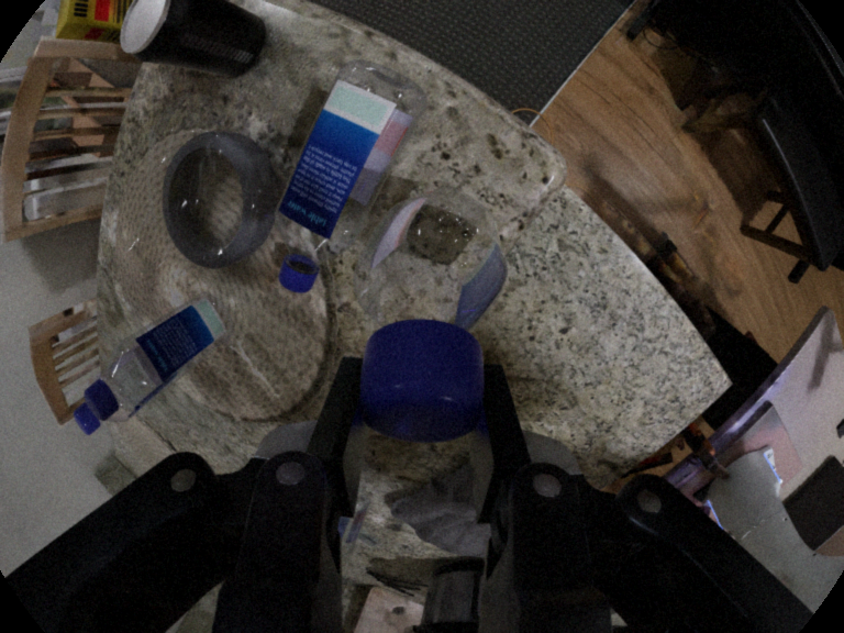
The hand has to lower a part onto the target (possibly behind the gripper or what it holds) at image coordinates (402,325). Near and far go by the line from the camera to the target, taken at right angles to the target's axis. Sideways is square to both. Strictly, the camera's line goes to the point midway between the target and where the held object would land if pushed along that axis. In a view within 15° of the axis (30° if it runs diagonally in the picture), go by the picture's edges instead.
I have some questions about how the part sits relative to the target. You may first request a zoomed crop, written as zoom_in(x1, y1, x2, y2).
zoom_in(320, 240, 570, 490)
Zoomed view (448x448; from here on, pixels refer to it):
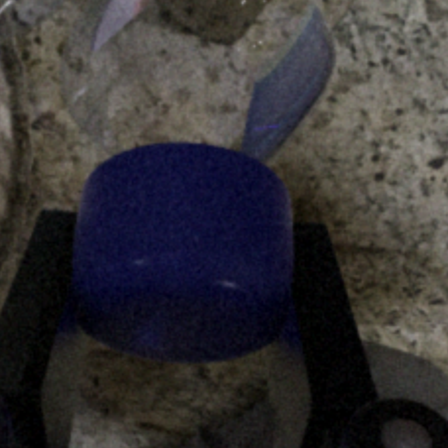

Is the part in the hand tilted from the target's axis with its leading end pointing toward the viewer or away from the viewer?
Toward

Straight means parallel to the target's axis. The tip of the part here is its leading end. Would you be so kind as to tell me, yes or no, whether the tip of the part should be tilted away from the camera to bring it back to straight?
Yes

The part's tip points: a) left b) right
a
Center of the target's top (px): [147, 153]
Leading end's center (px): [185, 208]
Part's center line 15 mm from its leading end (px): [180, 299]
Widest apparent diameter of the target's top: 148 px
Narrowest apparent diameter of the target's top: 128 px
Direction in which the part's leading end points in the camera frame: [0.05, -0.75, 0.66]
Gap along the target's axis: 1.5 cm
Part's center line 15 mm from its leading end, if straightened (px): [165, 268]
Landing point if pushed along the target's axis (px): [201, 162]
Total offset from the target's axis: 1.0 cm
